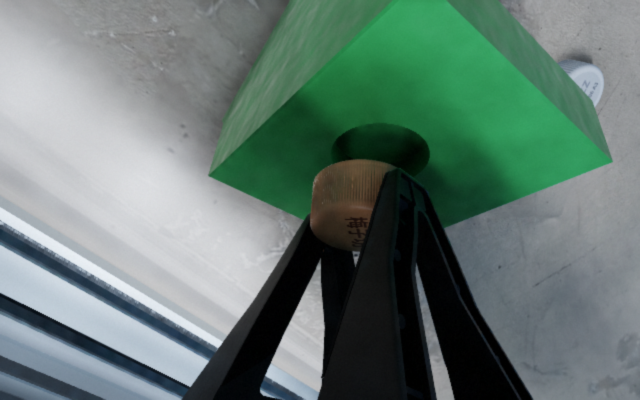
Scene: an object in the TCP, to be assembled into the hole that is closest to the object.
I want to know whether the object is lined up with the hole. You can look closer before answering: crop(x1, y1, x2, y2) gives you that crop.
crop(250, 30, 460, 240)
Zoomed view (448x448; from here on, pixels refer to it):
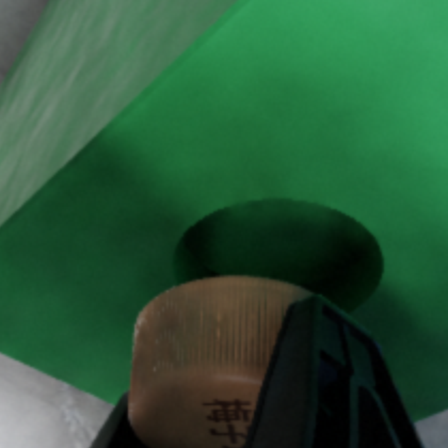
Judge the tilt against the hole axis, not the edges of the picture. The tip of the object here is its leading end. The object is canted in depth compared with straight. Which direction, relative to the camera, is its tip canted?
Toward the camera
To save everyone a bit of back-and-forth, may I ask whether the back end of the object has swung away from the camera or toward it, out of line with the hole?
Away
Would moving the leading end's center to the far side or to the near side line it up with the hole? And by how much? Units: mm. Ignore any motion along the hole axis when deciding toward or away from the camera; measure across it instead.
far side, 3.8 mm
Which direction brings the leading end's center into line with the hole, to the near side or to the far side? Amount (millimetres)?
far side, 3.8 mm
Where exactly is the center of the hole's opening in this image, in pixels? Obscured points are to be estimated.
[276, 270]
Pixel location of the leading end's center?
[239, 337]
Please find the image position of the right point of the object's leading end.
[346, 339]
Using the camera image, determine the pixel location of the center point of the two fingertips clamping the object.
[236, 369]
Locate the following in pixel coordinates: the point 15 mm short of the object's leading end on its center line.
[236, 431]
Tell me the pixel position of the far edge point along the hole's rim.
[272, 329]
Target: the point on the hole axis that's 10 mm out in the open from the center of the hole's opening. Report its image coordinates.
[274, 323]
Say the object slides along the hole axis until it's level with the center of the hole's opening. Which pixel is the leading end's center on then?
[243, 254]
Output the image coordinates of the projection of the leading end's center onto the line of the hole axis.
[273, 353]
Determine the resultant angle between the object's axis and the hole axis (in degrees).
1.9 deg
